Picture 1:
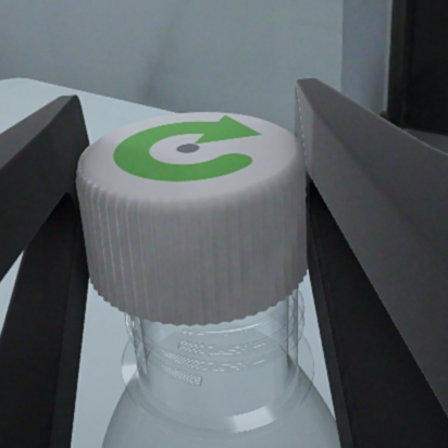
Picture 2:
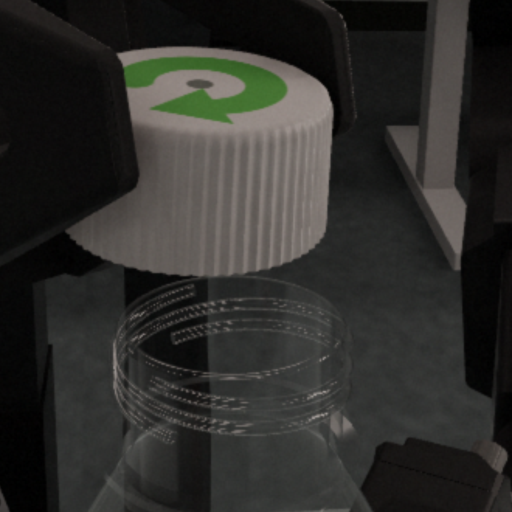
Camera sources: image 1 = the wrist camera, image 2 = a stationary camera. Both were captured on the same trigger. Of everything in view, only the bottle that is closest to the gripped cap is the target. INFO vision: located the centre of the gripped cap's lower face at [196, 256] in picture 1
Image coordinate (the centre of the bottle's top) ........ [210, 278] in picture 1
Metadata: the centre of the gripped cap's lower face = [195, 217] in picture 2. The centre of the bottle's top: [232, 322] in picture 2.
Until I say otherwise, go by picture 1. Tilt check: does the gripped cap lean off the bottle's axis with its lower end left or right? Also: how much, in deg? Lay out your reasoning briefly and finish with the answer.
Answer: Lower end at [196, 256]
10 mm back along its center line: [191, 194]
If it were straight, that would be at [192, 195]
The difference has a component of 0.3 px left
At about 7.24 px/mm, that's 0.3 / 7.24 = 0.0 mm
Its tail end leans asin(0.0 / 10) = 0° that way
=> 0 degrees
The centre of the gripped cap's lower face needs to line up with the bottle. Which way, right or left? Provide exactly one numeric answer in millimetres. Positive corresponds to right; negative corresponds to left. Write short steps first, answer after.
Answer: Lower end at [196, 256], bottle at [210, 278]
Gap along the axis ≈ 10.2 mm
Pushed straight on, it lands at [200, 313]
Its miss has a component of 12.3 px left
Scale that way ≈ 6.43 px/mm
Offset = 12.3 / 6.43 = 1.9 mm
=> 1.9
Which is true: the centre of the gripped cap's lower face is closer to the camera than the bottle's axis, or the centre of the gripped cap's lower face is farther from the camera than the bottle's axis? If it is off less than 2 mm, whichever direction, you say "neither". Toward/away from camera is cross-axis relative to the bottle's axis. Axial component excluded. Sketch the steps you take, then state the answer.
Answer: Picture 1: lower end at [196, 256], bottle at [210, 278]
Picture 2: lower end at [195, 217], bottle at [232, 322]
Let g be the gap along the axis, d the offset away from picture 1's camera, and s the offset to the right in picture 1
s ≈ -1.9 mm
In picture 1 it looks 3.1 mm out along the axis: 0.81 g + 0.59 d + 0.01 s = 3.1
In picture 2 it looks 12.5 mm out along the axis: 0.89 g - 0.33 d - 0.32 s = 12.5
Solving: g = 10.2 mm, d = -8.7 mm
=> Closer
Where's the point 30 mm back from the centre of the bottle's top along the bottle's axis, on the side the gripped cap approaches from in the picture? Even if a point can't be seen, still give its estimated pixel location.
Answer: [199, 105]
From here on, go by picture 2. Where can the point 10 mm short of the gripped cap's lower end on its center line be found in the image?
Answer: [198, 140]
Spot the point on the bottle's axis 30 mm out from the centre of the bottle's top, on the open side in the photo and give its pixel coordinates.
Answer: [236, 80]
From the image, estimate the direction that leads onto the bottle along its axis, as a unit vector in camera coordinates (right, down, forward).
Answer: [-0.06, 0.91, 0.40]
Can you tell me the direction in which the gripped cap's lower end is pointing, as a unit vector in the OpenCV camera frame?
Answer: [-0.09, 0.90, 0.42]
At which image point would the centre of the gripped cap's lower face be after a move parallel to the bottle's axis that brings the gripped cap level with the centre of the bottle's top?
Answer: [195, 293]
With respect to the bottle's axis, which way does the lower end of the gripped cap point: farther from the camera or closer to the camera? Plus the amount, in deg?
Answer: 1 degree farther
